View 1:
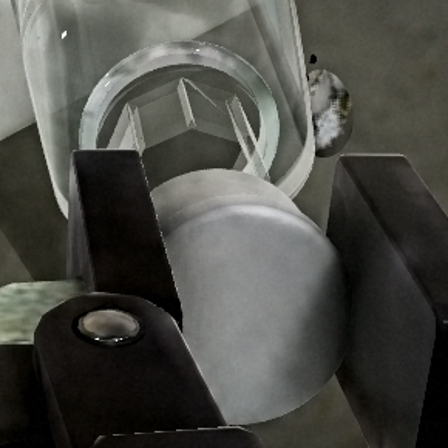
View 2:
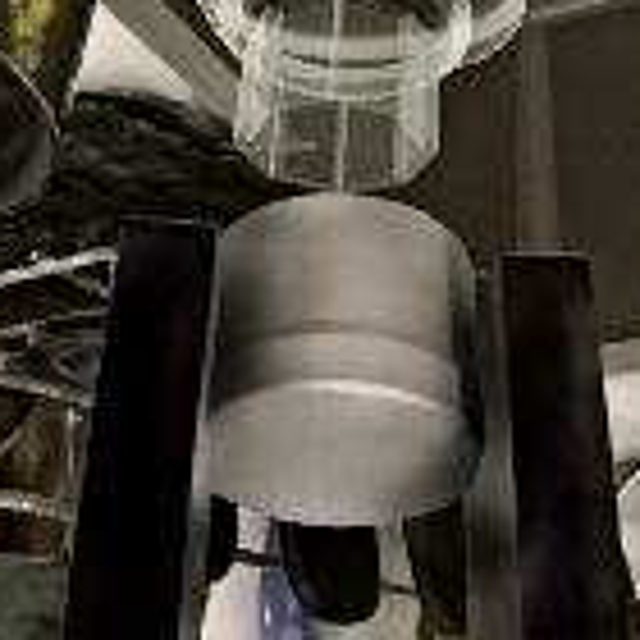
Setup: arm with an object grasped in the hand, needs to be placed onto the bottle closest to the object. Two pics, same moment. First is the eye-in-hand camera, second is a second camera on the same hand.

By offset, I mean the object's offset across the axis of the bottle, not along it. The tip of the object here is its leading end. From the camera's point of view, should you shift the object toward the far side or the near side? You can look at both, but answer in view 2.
The near side

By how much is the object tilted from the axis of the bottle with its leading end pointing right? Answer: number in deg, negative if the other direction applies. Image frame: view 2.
-2

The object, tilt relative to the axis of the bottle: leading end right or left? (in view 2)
Left

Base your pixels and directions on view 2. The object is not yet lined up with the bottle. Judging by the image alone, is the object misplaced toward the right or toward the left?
Toward the right

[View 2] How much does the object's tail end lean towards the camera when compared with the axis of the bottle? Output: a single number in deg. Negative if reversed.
15

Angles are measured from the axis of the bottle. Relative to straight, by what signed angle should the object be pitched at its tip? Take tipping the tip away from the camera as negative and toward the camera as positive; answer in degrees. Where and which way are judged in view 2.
+15°
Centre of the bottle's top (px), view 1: (191, 188)
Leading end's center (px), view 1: (210, 269)
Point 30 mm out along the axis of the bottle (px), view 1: (225, 329)
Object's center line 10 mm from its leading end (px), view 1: (226, 295)
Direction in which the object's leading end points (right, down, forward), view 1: [0.01, -0.33, 0.95]
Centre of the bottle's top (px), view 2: (334, 147)
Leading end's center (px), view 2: (340, 278)
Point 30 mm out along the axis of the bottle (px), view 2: (311, 481)
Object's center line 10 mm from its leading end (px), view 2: (338, 373)
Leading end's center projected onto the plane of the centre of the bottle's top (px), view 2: (346, 173)
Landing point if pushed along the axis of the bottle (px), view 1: (199, 223)
